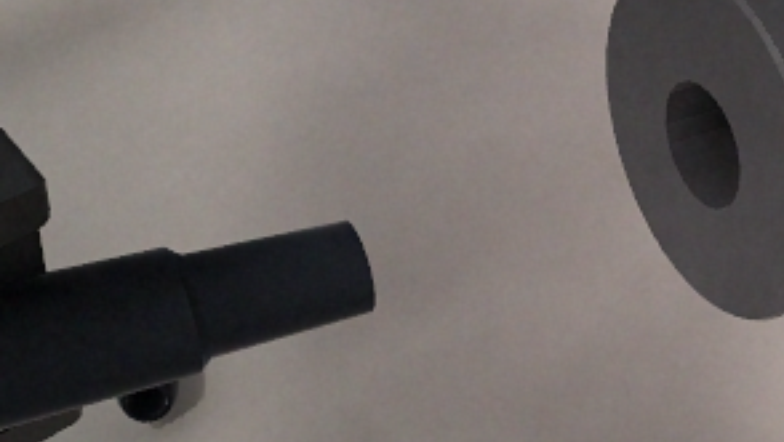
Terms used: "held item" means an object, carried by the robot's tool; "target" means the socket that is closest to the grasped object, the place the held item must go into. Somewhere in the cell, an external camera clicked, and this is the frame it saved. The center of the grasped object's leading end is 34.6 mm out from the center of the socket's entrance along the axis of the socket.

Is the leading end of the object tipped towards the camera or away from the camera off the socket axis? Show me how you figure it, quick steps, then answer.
Leading end at (358, 266)
20 mm back along its center line: (99, 330)
If it were straight, that would be at (106, 347)
The difference has a component of 1.6 px away from the camera
At about 1.76 px/mm, that's 1.6 / 1.76 = 0.9 mm
Its rear end leans asin(0.9 / 20) = 3° that way, so its leading end points towards the camera
=> Towards
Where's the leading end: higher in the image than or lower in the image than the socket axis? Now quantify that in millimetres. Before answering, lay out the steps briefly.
Leading end at (358, 266), socket at (701, 146)
Gap along the axis ≈ 34.6 mm
Pushed straight in, it lands at (703, 155)
Its miss has a component of 9.1 px down in the image
Scale that way ≈ 10.52 px/mm
Offset = 9.1 / 10.52 = 0.9 mm
=> Lower, 0.9 mm
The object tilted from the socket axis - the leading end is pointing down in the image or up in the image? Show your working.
Leading end at (358, 266)
20 mm back along its center line: (99, 330)
If it were straight, that would be at (106, 347)
The difference has a component of 18.1 px up in the image
At about 13.21 px/mm, that's 18.1 / 13.21 = 1.4 mm
Its rear end leans asin(1.4 / 20) = 4° that way, so its leading end points down in the image
=> Down
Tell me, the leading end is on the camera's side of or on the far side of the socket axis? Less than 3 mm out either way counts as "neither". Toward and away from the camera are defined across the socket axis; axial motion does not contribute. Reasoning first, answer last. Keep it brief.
Leading end at (358, 266), socket at (701, 146)
Gap along the axis ≈ 34.6 mm
Pushed straight in, it lands at (703, 155)
Its miss has a component of 0.9 px away from the camera
Scale that way ≈ 5.08 px/mm
Offset = 0.9 / 5.08 = 0.2 mm
=> neither
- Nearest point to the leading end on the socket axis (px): (355, 256)
